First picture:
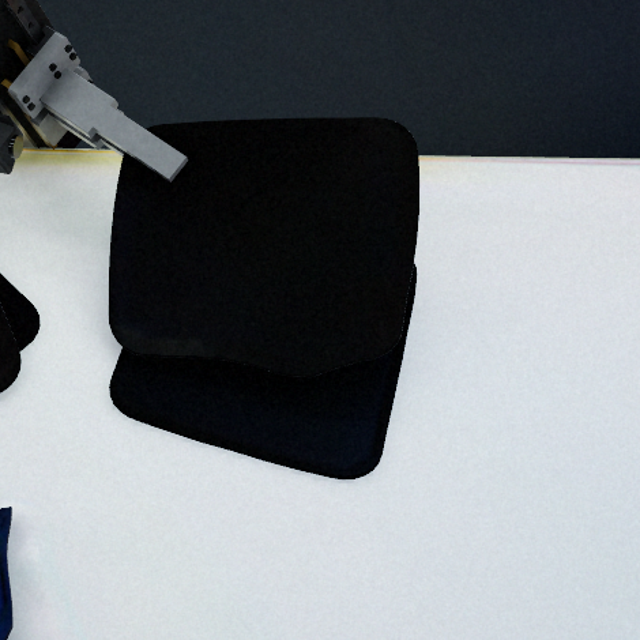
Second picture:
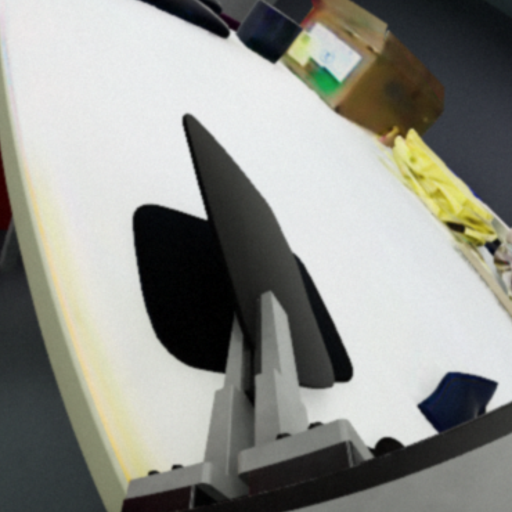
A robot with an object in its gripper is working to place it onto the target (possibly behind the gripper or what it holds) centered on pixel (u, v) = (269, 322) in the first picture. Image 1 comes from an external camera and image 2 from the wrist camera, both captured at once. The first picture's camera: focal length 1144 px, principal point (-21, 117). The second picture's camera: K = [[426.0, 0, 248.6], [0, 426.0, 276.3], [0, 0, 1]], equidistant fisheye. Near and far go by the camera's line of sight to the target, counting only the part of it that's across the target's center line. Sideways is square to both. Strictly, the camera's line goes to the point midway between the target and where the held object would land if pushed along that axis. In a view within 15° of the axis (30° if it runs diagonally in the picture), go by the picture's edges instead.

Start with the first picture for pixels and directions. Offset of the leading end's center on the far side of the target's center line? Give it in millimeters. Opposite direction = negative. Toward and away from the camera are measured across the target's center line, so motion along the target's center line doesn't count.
18
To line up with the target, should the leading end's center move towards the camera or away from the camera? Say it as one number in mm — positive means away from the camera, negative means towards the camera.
-18
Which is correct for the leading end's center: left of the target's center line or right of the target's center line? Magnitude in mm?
9 mm left
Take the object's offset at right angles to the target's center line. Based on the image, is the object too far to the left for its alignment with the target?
Yes
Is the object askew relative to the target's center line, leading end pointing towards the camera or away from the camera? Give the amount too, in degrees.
24 degrees away
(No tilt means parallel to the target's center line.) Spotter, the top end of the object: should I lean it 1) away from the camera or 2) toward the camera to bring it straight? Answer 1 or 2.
1
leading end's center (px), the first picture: (257, 240)
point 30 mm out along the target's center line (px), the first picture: (274, 278)
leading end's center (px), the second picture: (265, 260)
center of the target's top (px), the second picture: (248, 291)
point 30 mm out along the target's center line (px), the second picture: (279, 256)
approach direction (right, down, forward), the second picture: [-0.56, 0.65, 0.52]
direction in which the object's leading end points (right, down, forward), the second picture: [-0.86, 0.42, 0.29]
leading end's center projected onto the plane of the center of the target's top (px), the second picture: (229, 301)
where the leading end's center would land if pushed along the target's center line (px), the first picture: (252, 288)
